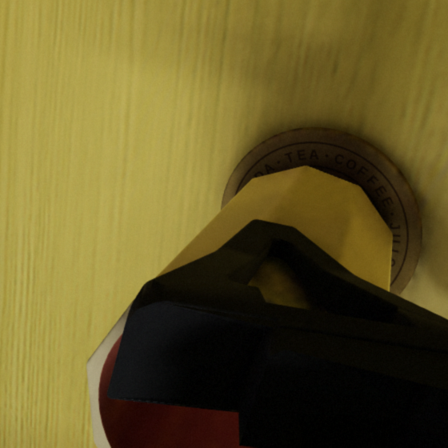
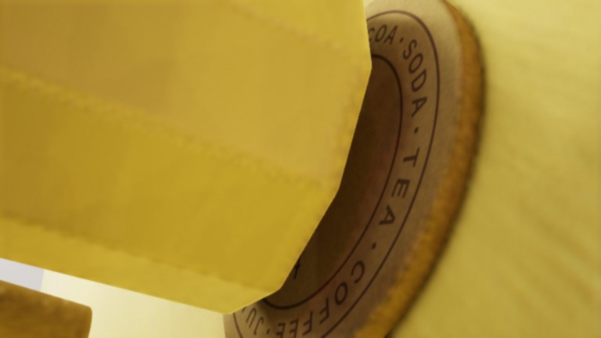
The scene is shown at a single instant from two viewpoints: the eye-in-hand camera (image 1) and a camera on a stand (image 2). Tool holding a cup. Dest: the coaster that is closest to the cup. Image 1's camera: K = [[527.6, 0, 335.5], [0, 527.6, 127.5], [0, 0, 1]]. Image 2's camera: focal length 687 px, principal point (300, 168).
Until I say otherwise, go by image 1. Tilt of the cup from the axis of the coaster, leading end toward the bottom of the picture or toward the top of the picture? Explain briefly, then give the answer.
Leading end at (305, 249)
50 mm back along its center line: (277, 311)
If it were straight, that would be at (269, 307)
The difference has a component of 3.9 px toward the bottom of the picture
At about 2.5 px/mm, that's 3.9 / 2.5 = 1.6 mm
Its rear end leans asin(1.6 / 50) = 2° that way, so its leading end points toward the top of the picture
=> Up
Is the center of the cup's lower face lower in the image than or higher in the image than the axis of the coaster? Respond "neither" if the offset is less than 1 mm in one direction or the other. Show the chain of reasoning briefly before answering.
Leading end at (305, 249), coaster at (316, 230)
Gap along the axis ≈ 8.7 mm
Pushed straight on, it lands at (310, 242)
Its miss has a component of 11.6 px toward the bottom of the picture
Scale that way ≈ 2.0 px/mm
Offset = 11.6 / 2.0 = 5.8 mm
=> Lower
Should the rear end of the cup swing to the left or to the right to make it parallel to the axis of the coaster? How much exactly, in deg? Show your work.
Leading end at (305, 249)
50 mm back along its center line: (277, 311)
If it were straight, that would be at (269, 307)
The difference has a component of 8.5 px to the right
At about 2.64 px/mm, that's 8.5 / 2.64 = 3.2 mm
Its rear end leans asin(3.2 / 50) = 4° that way, so its leading end points to the left
=> Left, 4 degrees
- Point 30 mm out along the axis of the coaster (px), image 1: (298, 258)
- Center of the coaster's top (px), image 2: (317, 177)
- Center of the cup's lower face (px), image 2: (283, 147)
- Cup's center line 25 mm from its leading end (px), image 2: (184, 110)
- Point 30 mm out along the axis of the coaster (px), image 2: (202, 127)
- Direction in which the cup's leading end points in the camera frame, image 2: [0.88, 0.32, 0.35]
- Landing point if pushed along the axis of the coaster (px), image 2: (314, 161)
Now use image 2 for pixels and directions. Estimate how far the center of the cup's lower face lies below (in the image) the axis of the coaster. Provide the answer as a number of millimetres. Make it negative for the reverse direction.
-3.3
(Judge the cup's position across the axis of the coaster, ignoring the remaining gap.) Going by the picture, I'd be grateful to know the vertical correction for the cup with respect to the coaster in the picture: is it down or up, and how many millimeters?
Down, 3.3 mm
